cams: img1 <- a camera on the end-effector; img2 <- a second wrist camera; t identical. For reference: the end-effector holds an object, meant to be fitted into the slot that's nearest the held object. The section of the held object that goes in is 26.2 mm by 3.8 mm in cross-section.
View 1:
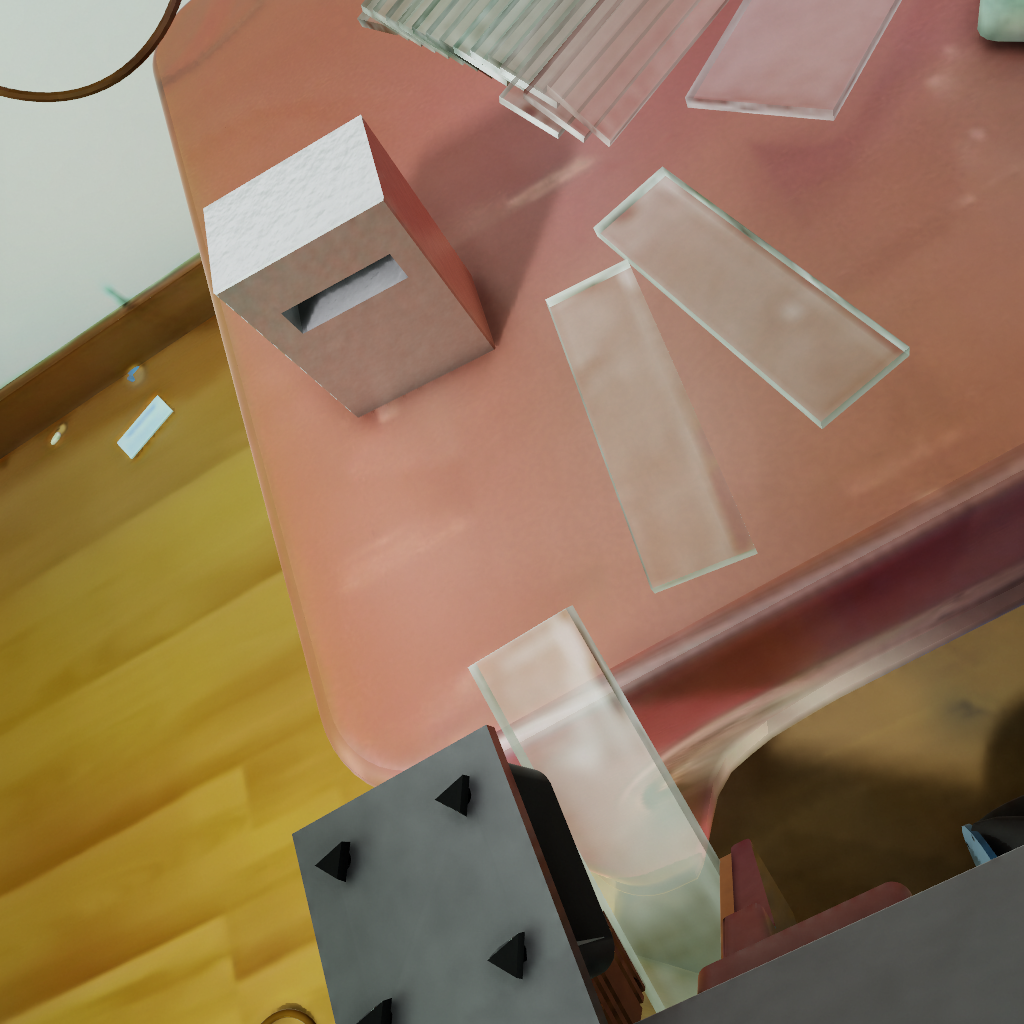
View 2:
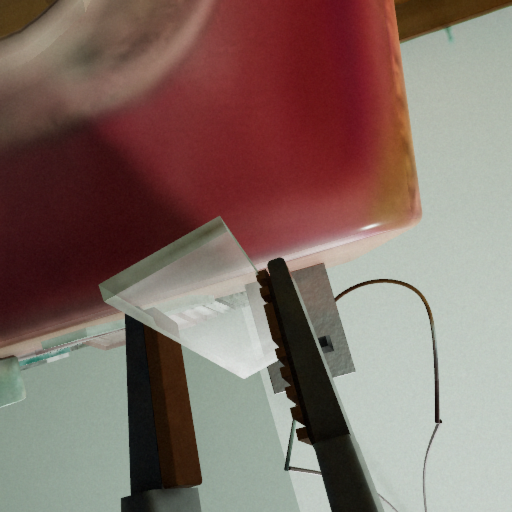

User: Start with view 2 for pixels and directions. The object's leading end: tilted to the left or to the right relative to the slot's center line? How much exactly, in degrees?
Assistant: 13° right

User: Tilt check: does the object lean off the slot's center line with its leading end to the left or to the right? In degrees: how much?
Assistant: 13° right

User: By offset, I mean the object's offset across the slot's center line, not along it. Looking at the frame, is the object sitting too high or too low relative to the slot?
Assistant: Too high
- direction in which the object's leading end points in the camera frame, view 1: [-0.50, -0.85, 0.16]

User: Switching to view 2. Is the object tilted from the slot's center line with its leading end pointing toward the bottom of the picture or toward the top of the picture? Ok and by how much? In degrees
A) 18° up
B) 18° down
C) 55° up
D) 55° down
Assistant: B

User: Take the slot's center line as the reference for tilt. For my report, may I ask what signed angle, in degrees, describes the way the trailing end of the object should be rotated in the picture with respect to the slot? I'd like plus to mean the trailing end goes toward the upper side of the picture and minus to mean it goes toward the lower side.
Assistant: -18°
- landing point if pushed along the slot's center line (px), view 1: (422, 299)
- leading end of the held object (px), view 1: (519, 636)
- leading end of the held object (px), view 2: (273, 356)
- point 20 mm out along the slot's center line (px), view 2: (307, 355)
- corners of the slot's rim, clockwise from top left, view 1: (280, 313), (389, 253), (408, 277), (302, 333)
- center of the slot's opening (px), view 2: (304, 350)

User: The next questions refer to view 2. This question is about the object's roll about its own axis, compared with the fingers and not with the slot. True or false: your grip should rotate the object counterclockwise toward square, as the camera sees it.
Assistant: False

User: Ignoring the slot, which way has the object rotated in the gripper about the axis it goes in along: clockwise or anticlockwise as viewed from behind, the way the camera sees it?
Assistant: anticlockwise
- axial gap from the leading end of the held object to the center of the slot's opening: 96.0 mm
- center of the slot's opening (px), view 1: (344, 295)
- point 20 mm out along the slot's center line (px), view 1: (358, 355)
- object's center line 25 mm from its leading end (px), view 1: (581, 746)
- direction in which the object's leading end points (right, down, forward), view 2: [0.26, 0.38, 0.89]
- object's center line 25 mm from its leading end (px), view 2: (255, 341)

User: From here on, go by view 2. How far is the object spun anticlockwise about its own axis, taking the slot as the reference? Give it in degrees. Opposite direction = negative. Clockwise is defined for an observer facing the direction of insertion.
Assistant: 13

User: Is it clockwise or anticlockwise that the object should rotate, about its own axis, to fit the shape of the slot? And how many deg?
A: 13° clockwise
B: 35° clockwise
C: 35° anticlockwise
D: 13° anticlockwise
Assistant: A
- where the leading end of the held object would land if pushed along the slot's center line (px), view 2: (272, 333)
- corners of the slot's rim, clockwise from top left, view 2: (275, 349), (329, 334), (334, 350), (279, 366)

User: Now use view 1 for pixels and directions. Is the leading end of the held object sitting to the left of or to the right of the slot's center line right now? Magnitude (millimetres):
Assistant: 18.8 mm right

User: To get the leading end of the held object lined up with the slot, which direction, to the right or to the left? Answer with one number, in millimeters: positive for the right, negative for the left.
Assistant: -18.8

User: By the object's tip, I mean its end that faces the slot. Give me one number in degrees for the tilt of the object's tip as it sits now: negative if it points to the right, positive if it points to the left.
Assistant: +15°
